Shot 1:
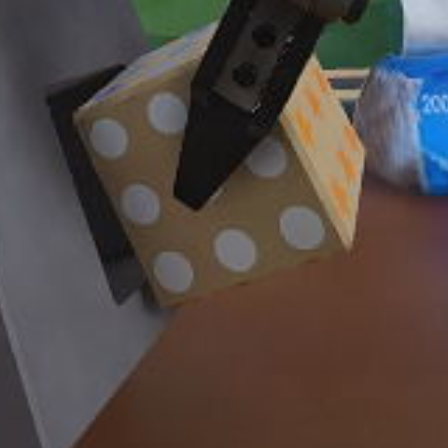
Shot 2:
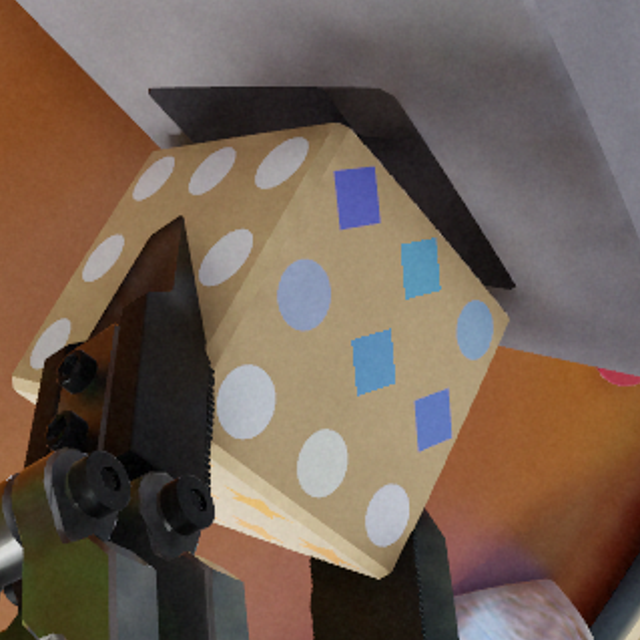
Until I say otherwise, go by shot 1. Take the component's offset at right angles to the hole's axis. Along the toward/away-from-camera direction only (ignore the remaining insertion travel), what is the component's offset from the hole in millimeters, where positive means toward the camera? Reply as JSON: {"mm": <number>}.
{"mm": -8}

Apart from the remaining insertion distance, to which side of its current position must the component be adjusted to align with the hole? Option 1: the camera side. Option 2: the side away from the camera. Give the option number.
1

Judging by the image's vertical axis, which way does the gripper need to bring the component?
Up

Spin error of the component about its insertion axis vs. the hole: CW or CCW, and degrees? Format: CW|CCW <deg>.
CCW 10

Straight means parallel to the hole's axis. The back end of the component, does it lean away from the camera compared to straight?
No
